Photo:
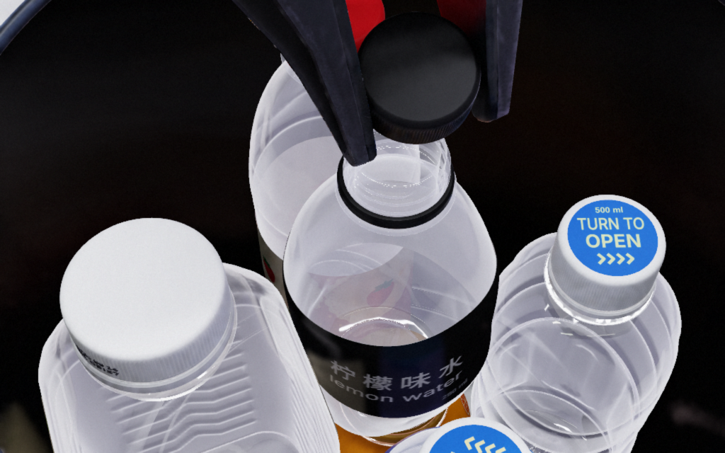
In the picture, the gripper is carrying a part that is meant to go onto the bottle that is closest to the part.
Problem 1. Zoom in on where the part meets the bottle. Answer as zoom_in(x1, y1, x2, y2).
zoom_in(240, 0, 540, 300)
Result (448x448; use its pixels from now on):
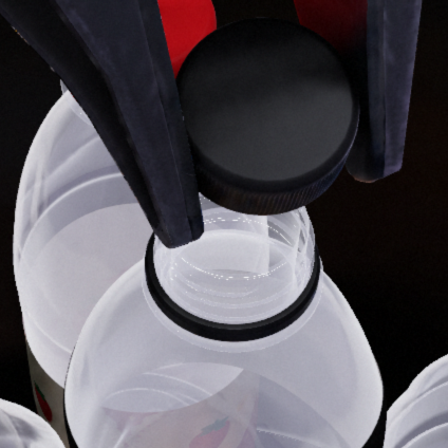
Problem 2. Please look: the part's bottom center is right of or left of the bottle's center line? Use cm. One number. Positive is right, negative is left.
+0.26
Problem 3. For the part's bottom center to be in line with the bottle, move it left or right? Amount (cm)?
0.26 cm left
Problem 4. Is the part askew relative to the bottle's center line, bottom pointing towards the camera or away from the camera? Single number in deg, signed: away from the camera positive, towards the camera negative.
+19.0
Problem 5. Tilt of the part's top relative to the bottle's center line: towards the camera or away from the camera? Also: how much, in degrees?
19.0 degrees towards
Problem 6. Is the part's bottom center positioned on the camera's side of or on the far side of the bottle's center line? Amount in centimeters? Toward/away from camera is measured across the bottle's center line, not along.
0.90 cm to the far side
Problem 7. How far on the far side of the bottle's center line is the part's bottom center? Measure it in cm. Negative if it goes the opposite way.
+0.90
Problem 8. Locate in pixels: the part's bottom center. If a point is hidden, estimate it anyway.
[258, 128]
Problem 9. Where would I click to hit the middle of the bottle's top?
[235, 221]
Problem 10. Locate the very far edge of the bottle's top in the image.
[240, 164]
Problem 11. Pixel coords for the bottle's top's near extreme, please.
[231, 281]
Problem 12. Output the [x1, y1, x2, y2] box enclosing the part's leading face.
[167, 44, 349, 216]
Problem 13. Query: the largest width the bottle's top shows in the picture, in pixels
147
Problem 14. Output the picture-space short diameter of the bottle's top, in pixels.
116
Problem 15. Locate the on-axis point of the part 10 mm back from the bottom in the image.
[266, 104]
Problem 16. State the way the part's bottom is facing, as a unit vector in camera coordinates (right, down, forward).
[-0.06, 0.24, 0.97]
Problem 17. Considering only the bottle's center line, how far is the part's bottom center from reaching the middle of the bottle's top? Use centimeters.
1.34 cm
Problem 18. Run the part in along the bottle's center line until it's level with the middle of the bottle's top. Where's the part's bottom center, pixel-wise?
[254, 181]
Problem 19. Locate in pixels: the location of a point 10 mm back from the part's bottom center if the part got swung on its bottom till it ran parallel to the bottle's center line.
[262, 86]
